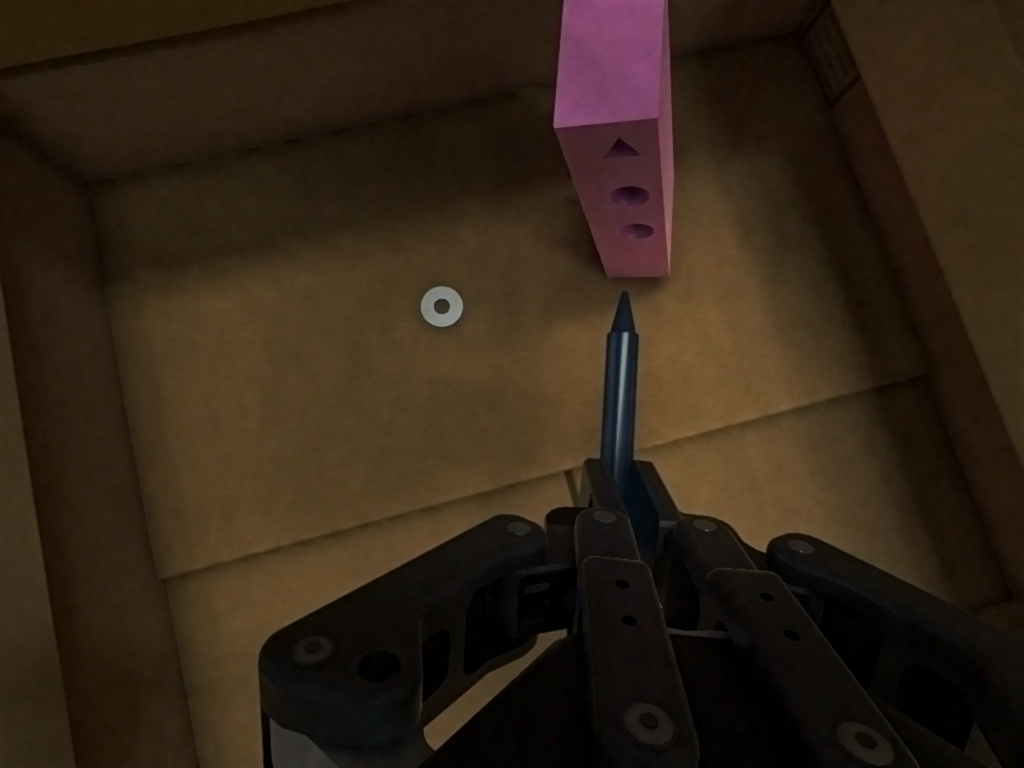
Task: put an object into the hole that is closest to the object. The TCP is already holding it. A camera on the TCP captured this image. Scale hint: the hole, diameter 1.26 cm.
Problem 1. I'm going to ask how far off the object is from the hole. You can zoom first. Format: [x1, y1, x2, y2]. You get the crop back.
[500, 150, 820, 470]
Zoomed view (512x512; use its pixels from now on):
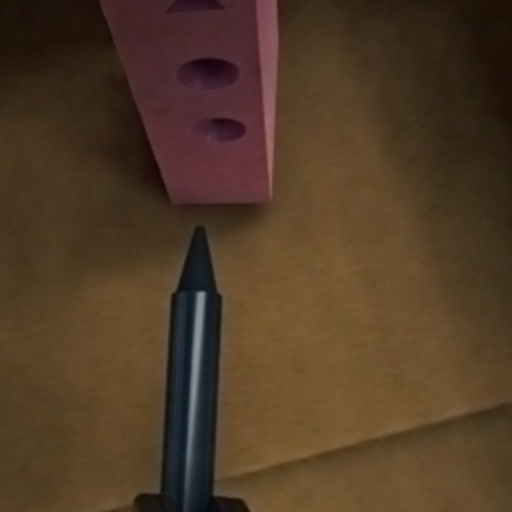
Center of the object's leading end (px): (200, 226)
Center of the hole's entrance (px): (207, 74)
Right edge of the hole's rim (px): (240, 74)
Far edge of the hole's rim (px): (206, 89)
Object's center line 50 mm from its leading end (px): (187, 480)
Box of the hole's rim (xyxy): [175, 58, 240, 89]
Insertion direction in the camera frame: [0.09, -0.98, 0.16]
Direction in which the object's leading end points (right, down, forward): [0.08, -0.98, 0.17]
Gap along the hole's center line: 0.0299 m
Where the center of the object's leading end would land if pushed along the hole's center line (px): (208, 85)
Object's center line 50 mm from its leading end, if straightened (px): (185, 480)
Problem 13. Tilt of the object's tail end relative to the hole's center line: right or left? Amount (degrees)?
0 degrees
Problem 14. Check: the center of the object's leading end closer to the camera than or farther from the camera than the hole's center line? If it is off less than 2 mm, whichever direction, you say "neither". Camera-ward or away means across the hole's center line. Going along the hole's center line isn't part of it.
Farther
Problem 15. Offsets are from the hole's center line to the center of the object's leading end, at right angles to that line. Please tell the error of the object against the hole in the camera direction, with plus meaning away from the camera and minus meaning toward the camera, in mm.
+4.4 mm
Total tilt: 1 degree
